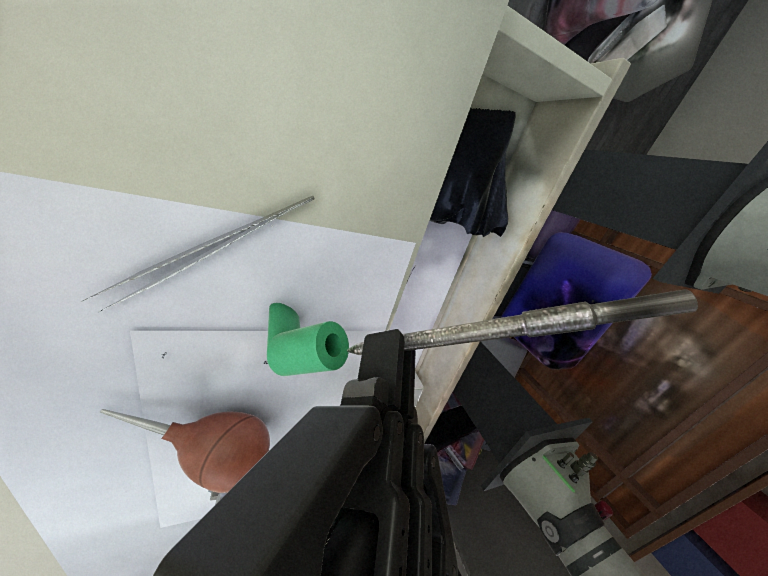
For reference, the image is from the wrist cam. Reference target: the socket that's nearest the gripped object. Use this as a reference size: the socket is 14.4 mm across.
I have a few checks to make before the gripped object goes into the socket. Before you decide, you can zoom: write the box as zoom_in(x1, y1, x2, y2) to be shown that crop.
zoom_in(290, 300, 390, 400)
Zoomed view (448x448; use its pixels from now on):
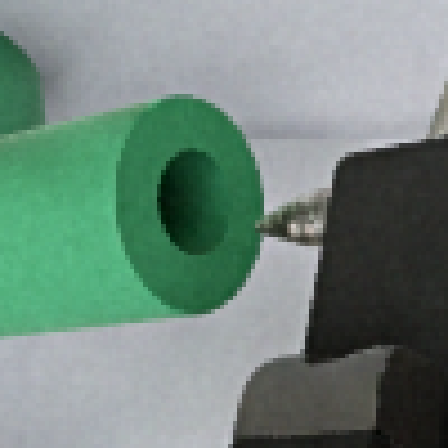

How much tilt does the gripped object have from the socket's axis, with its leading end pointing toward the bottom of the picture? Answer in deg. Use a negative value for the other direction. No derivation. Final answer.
-1

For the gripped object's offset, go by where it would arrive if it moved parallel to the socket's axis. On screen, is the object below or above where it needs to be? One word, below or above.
below

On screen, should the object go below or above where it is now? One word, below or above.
above
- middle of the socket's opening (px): x=195, y=201
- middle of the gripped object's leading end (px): x=257, y=227
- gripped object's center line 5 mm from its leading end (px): x=288, y=222
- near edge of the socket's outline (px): x=157, y=207
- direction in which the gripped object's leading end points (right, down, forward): [-0.88, 0.22, 0.41]
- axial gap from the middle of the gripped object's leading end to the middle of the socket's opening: 8.9 mm
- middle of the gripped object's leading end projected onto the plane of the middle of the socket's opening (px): x=208, y=235
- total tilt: 5°
